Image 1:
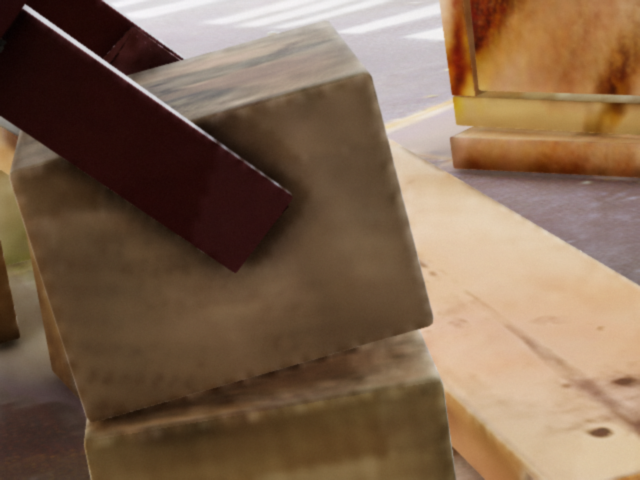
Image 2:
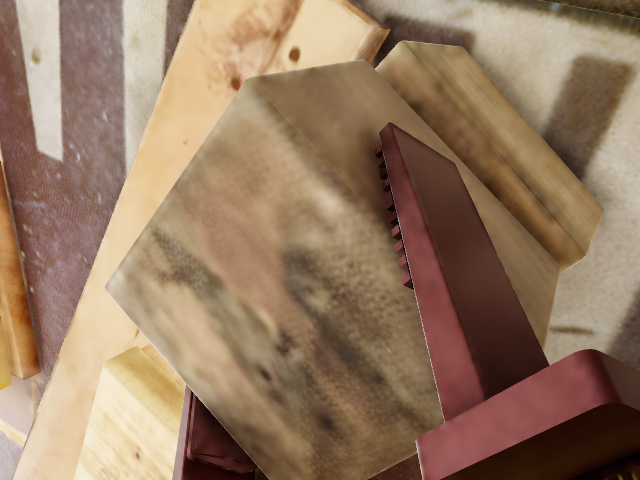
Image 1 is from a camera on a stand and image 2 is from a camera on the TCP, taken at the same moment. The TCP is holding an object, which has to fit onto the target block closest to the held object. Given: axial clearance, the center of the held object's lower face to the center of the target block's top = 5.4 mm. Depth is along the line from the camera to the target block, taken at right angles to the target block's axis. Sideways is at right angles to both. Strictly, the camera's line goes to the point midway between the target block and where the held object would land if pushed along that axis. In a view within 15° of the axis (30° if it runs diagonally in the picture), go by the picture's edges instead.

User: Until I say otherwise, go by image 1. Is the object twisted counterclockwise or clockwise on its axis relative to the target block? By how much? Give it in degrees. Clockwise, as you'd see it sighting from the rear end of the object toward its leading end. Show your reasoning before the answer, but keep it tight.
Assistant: Across its leading end, its midline runs from (90, 368) to (409, 277)
Matched to the target block, that would run from (90, 366) to (409, 278)
So it's rolled about 1° counterclockwise
So: 1° counterclockwise
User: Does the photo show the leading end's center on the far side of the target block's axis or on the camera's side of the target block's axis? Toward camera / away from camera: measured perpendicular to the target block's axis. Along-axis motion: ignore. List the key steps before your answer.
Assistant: Image 1: leading end at (250, 322), target block at (254, 350)
Image 2: leading end at (373, 240), target block at (393, 225)
Let g be the gap along the axis, d the offset away from image 1's camera, and s the offset to the right in image 1
s ≈ 0.1 mm
In image 1 it looks 7.2 mm out along the axis: 0.94 g + 0.33 d = 7.2
In image 2 it looks 8.2 mm out along the axis: 0.47 g + 0.87 d + 0.15 s = 8.2
Solving: g = 5.4 mm, d = 6.5 mm
So: far side
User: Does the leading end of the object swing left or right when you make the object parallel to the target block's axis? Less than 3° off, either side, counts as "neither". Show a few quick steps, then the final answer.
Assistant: Leading end at (250, 322)
50 mm back along its center line: (198, 141)
If it were straight, that would be at (219, 136)
The difference has a component of 21.6 px left
At about 3.98 px/mm, that's 21.6 / 3.98 = 5.4 mm
Its rear end leans asin(5.4 / 50) = 6° that way, so its leading end points right
So: left
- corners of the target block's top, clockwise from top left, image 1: (94, 326), (397, 275), (443, 378), (82, 440)
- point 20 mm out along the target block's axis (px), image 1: (242, 277)
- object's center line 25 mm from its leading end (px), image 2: (343, 268)
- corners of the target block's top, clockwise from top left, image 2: (400, 37), (588, 257), (388, 381), (253, 203)
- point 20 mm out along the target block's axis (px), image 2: (367, 241)
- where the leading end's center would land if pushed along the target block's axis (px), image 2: (380, 236)
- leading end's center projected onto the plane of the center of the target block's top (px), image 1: (253, 342)
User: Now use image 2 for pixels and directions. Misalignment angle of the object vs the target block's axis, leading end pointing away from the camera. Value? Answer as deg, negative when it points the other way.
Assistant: 1
